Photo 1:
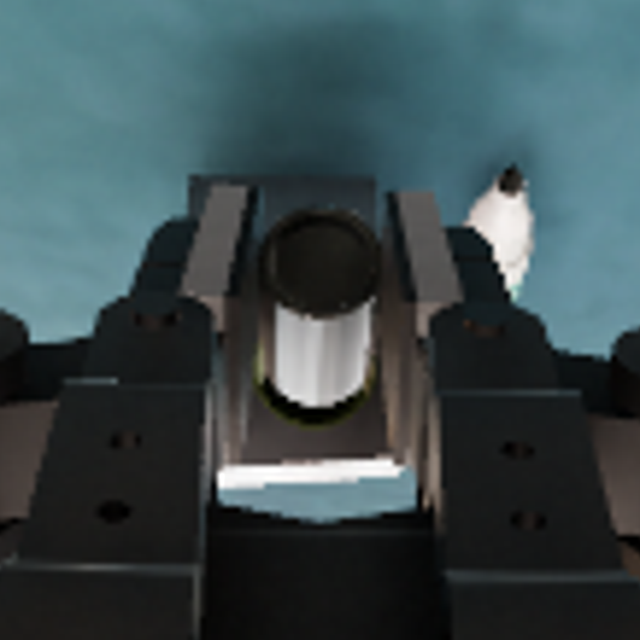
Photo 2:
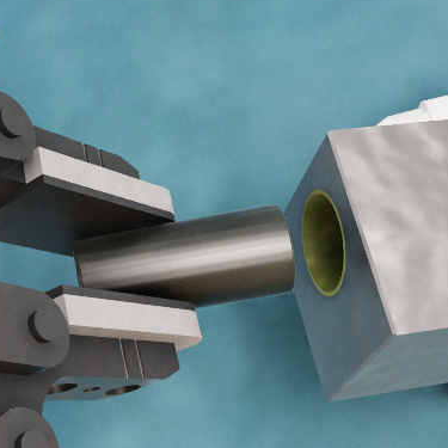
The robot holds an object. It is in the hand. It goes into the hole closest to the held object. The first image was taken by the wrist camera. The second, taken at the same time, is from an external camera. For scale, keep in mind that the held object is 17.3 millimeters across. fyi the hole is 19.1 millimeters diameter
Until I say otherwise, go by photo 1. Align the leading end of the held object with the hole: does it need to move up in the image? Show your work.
Leading end at (316, 354), hole at (314, 367)
Gap along the axis ≈ 7.8 mm
Pushed straight in, it lands at (316, 362)
Its miss has a component of 5.2 px up in the image
Scale that way ≈ 5.87 px/mm
Offset = 5.2 / 5.87 = 0.9 mm
Answer: no
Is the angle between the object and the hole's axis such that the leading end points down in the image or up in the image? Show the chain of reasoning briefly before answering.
Leading end at (316, 354)
30 mm back along its center line: (319, 286)
If it were straight, that would be at (320, 312)
The difference has a component of 26.8 px up in the image
At about 7.18 px/mm, that's 26.8 / 7.18 = 3.7 mm
Its back end leans asin(3.7 / 30) = 7° that way, so its leading end points down in the image
Answer: down
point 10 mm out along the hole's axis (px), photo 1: (315, 356)
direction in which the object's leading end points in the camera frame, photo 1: [-0.04, 0.55, 0.83]
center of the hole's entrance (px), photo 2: (322, 243)
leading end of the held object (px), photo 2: (282, 248)
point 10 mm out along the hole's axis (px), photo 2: (273, 249)
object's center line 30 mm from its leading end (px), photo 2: (128, 275)
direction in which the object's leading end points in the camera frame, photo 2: [0.98, -0.17, 0.10]
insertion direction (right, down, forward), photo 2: [0.97, -0.12, 0.22]
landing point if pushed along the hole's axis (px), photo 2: (320, 243)
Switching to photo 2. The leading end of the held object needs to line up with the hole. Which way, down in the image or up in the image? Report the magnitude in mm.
up, 0.1 mm
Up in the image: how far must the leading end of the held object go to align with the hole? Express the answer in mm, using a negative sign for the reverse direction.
0.1
